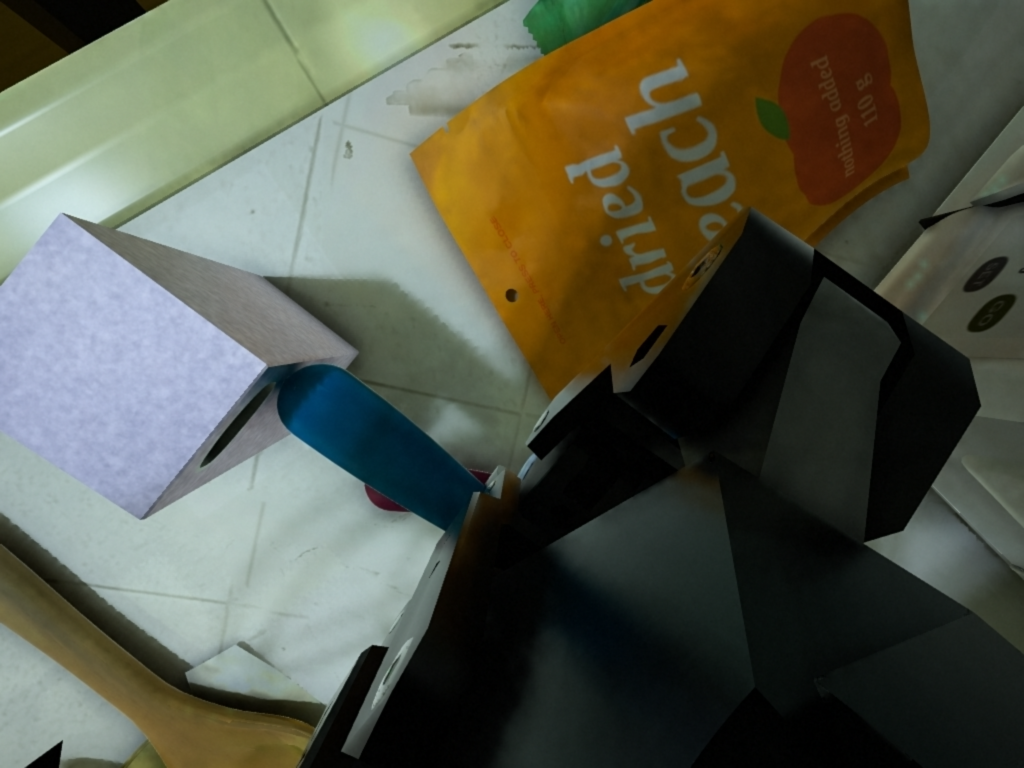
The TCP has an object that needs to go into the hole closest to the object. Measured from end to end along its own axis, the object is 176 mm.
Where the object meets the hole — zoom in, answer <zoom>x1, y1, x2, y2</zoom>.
<zoom>110, 130, 540, 560</zoom>
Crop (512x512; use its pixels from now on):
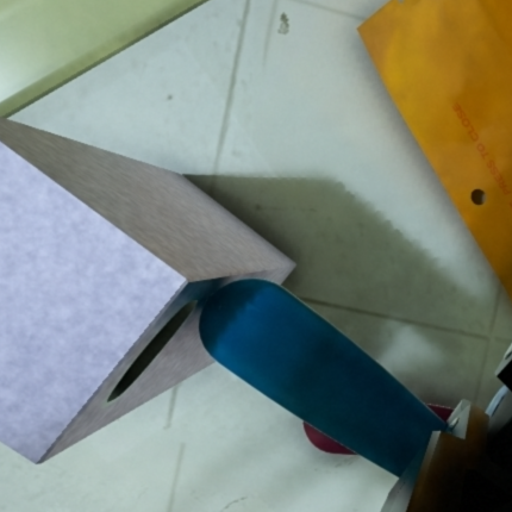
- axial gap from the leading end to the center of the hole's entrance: 0.1 mm
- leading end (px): [210, 296]

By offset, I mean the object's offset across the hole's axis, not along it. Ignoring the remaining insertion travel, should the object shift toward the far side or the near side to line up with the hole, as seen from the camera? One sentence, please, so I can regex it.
It should shift toward the near side.

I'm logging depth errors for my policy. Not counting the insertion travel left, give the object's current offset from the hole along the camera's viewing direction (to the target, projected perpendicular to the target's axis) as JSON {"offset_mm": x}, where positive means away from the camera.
{"offset_mm": 4.5}
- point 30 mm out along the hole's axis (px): [270, 434]
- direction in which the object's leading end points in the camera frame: [-0.76, -0.63, -0.18]

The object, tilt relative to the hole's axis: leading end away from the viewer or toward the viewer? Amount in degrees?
toward, 1°
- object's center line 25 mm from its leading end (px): [300, 363]
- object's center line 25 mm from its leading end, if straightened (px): [300, 363]
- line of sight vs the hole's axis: 78°
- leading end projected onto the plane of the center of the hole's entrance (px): [210, 296]
